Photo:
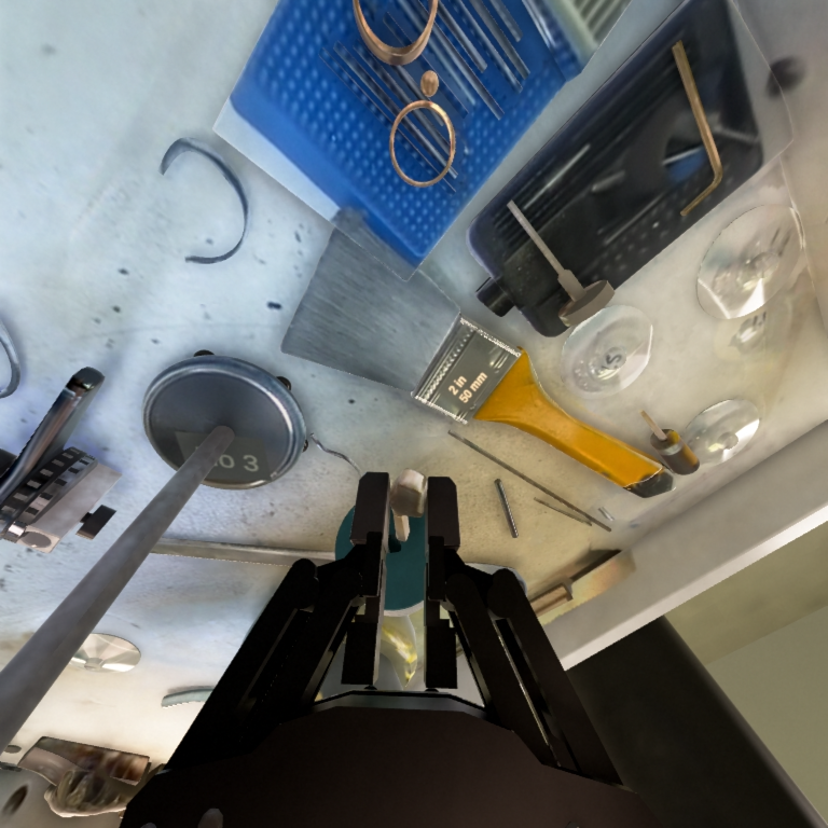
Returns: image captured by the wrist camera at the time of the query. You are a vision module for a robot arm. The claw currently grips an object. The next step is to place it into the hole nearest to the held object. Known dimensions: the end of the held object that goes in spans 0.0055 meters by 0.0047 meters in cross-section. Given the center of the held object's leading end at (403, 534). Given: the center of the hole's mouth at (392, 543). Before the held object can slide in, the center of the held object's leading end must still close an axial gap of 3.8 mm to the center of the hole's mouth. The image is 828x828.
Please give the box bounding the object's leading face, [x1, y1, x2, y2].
[396, 527, 409, 542]
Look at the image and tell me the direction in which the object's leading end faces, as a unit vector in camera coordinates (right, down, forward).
[0.00, 0.56, 0.83]
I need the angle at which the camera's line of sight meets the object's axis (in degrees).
14
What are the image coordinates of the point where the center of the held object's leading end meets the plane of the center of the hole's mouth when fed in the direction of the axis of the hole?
(403, 537)
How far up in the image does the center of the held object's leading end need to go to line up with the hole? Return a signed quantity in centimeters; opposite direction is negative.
-0.26
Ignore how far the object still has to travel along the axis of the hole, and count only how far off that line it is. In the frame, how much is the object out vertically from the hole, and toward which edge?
2.6 mm, toward the top edge
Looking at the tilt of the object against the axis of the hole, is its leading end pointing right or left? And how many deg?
0 deg
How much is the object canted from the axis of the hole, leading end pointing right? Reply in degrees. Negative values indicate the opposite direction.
0
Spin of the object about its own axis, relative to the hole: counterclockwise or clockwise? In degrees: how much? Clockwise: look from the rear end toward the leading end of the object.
24 deg clockwise
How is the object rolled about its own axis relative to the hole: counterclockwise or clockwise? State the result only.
clockwise
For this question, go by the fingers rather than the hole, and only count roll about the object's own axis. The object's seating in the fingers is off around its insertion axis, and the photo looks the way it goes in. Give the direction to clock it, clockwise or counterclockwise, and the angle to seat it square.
counterclockwise, 16°
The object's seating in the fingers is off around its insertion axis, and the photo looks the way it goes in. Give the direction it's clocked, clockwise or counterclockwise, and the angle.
clockwise, 16°
